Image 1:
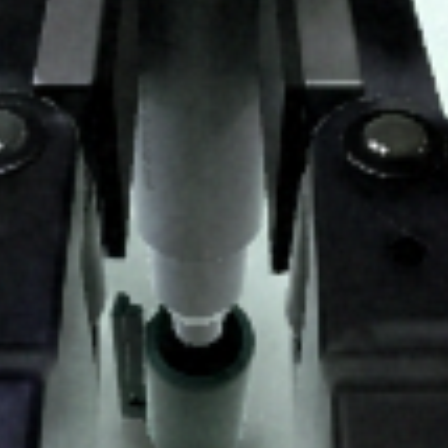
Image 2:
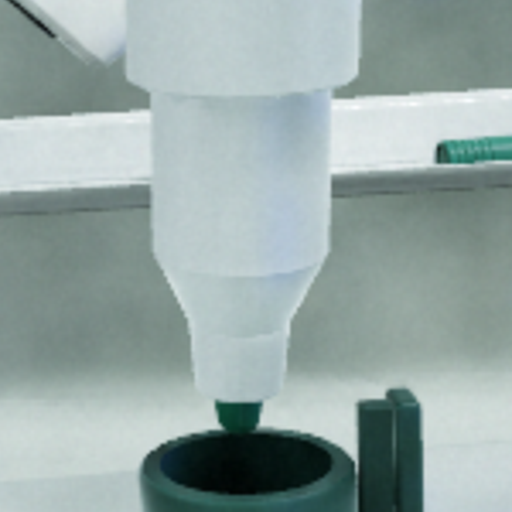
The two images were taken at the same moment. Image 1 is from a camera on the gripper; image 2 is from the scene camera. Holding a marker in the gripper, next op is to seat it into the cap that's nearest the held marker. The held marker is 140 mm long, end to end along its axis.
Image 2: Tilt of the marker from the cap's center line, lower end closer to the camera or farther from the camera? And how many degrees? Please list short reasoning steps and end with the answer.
Lower end at (238, 431)
30 mm back along its center line: (240, 73)
If it were straight, that would be at (227, 68)
The difference has a component of 4.1 px closer to the camera
At about 1.56 px/mm, that's 4.1 / 1.56 = 2.6 mm
Its tail end leans asin(2.6 / 30) = 5° that way, so its lower end points farther from the camera
Final answer: 5 degrees farther
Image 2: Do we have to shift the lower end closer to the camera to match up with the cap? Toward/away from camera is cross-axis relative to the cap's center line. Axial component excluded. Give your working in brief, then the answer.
Image 2: lower end at (238, 431), cap at (245, 463)
Image 1: lower end at (198, 342), cap at (199, 337)
Let g be the gap along the axis, d the offset away from image 2's camera, and s the offset to the right in image 2
s ≈ -0.5 mm
In image 2 it looks 2.6 mm out along the axis: 0.93 g + 0.36 d = 2.6
In image 1 it looks -0.7 mm out along the axis: 0.5 g - 0.82 d + 0.29 s = -0.7
Solving: g = 2.0 mm, d = 1.9 mm
Final answer: yes
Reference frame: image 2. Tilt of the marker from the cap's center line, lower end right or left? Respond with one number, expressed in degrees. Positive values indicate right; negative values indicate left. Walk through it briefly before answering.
Lower end at (238, 431)
30 mm back along its center line: (240, 73)
If it were straight, that would be at (227, 68)
The difference has a component of 12.9 px right
At about 13.11 px/mm, that's 12.9 / 13.11 = 1.0 mm
Its tail end leans asin(1.0 / 30) = 2° that way, so its lower end points left
Final answer: -2
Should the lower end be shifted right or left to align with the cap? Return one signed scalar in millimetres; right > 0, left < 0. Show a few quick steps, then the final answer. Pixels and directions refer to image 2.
Lower end at (238, 431), cap at (245, 463)
Gap along the axis ≈ 2.0 mm
Pushed straight in, it lands at (239, 455)
Its miss has a component of 5.9 px left
Scale that way ≈ 12.37 px/mm
Offset = 5.9 / 12.37 = 0.5 mm
Final answer: 0.5
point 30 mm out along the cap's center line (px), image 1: (200, 225)
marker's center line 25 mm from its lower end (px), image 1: (198, 236)
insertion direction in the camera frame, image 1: [0.05, 0.67, 0.74]
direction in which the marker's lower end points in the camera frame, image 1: [0.04, 0.74, 0.67]
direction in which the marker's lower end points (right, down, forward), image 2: [0.05, 0.95, 0.30]
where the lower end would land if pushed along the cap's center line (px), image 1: (198, 348)
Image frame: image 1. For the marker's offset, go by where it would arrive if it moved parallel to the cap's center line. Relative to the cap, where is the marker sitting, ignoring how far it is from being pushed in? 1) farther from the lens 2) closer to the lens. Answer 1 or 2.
2
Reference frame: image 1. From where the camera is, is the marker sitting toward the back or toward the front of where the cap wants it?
front
